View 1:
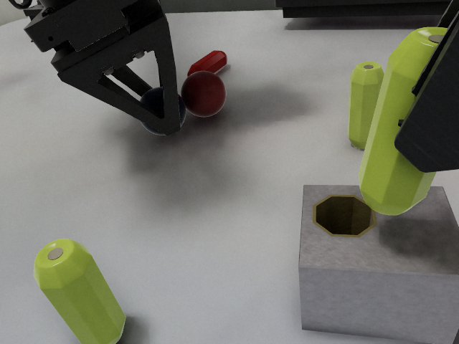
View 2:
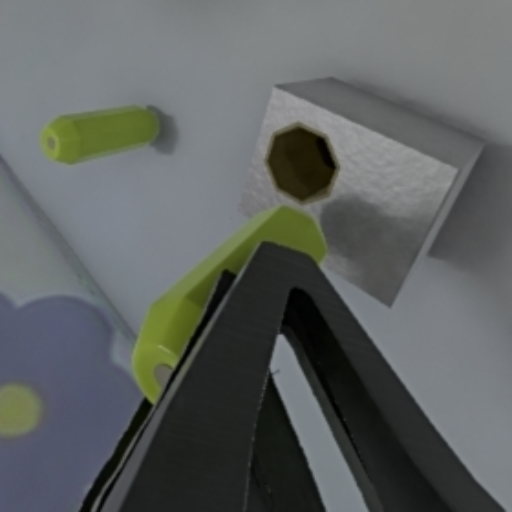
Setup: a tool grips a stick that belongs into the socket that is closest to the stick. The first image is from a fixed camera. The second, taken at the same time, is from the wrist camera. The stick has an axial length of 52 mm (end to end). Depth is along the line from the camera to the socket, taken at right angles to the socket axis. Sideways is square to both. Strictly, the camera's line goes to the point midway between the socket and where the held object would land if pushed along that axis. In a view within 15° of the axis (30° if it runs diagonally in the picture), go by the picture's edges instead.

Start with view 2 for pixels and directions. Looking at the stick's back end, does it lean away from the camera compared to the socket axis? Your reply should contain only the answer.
no
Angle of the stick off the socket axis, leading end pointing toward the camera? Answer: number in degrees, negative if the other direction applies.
-2.8
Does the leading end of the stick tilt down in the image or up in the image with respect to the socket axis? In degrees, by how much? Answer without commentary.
up, 7.1°
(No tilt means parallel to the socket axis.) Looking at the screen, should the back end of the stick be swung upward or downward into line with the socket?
upward
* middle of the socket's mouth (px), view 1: [343, 214]
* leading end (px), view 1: [385, 201]
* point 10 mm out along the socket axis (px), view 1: [344, 194]
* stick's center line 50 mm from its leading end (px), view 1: [438, 45]
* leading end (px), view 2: [297, 232]
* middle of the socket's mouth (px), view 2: [300, 164]
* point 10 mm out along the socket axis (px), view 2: [281, 172]
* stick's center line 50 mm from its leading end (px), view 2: [173, 372]
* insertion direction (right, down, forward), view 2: [0.58, -0.20, 0.79]
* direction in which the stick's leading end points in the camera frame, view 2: [0.48, -0.28, 0.83]
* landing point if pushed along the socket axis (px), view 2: [325, 213]
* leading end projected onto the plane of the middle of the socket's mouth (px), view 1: [380, 235]
